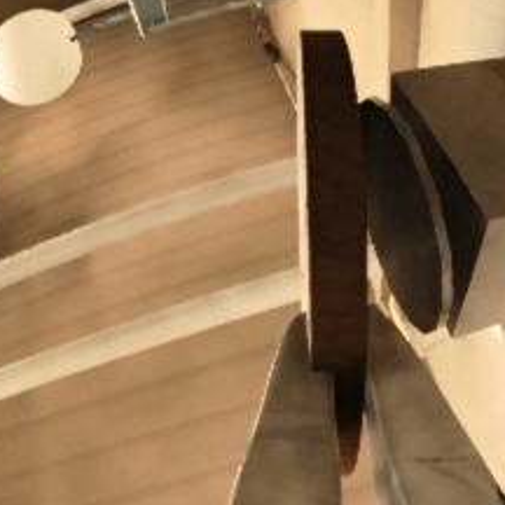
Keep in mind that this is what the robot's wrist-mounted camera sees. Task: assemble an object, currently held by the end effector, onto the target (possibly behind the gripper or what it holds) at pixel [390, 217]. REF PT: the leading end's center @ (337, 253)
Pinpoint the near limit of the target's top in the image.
(429, 204)

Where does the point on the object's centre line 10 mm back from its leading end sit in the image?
(305, 254)

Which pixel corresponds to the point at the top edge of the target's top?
(356, 103)

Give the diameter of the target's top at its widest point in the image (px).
244 px

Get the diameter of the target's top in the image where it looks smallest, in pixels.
65 px

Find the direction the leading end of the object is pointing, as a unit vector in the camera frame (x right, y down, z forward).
[1.00, -0.03, 0.04]

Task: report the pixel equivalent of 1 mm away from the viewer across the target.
0.8

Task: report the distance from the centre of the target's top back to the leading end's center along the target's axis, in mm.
19 mm

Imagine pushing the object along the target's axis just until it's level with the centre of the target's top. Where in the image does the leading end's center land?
(395, 237)

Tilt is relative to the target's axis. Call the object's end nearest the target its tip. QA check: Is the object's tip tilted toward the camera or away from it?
The tip is tilted 4° toward the camera.

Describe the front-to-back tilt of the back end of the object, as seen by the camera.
Leaning away from the camera

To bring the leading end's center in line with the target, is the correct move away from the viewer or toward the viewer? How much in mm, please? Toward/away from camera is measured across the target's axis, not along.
Hard to tell from this view: probably between 11 mm toward and 2 mm away. A closer look or another angle would help.

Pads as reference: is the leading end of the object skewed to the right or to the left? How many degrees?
right, 90°

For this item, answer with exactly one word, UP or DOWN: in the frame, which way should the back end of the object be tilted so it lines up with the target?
DOWN

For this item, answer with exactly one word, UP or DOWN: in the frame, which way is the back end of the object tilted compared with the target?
UP

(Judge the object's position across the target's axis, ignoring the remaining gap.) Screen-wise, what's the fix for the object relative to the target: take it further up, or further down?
Take it further up on the screen.
